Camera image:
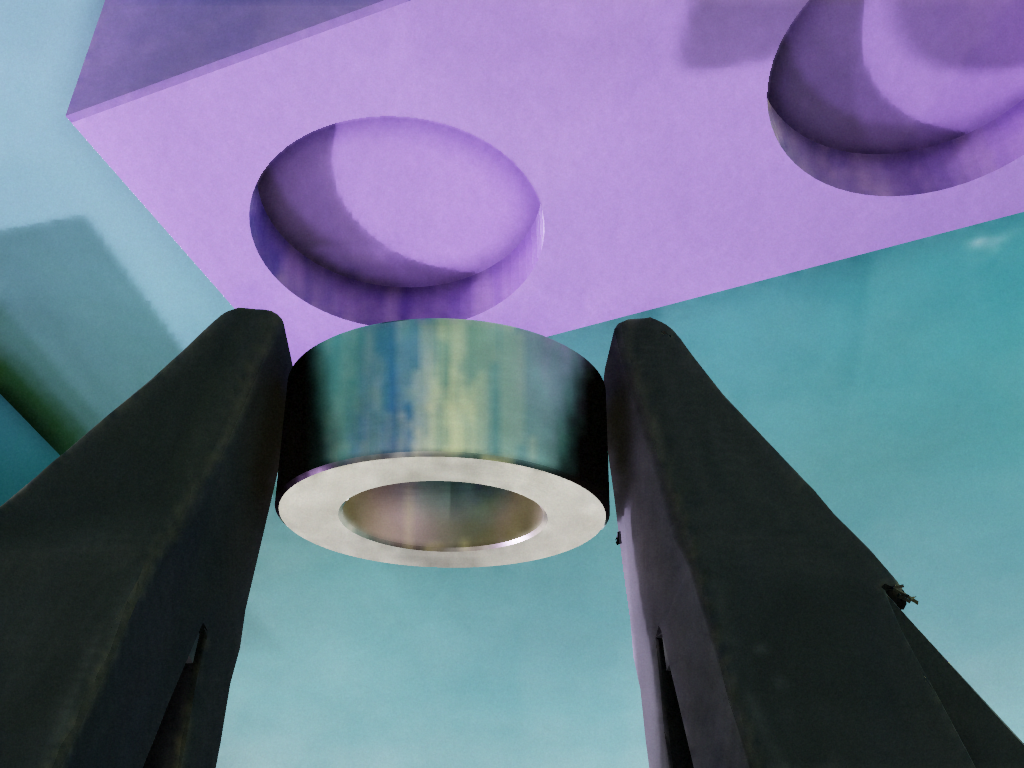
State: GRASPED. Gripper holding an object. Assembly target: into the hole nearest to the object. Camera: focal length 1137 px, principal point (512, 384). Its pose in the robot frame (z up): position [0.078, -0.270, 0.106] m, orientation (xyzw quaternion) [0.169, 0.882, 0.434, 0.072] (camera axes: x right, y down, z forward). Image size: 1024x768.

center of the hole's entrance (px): (398, 233)
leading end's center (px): (447, 394)
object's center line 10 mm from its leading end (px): (443, 513)
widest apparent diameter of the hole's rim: 295 px
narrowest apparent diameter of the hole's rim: 211 px
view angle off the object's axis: 64°
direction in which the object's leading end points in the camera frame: [0.01, -0.90, 0.44]
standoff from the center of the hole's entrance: 28 mm
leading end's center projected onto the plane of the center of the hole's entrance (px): (452, 155)
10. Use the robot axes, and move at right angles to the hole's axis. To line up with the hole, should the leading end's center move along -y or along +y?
+y
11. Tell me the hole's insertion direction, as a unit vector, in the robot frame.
[0.00, 0.00, -1.00]
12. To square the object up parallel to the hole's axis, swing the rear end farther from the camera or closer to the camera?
closer
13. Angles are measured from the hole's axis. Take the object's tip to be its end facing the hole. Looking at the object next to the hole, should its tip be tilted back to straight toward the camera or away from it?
Its tip should be tilted back away from the camera.
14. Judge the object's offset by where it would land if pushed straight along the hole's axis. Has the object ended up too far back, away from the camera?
No
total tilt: 12°
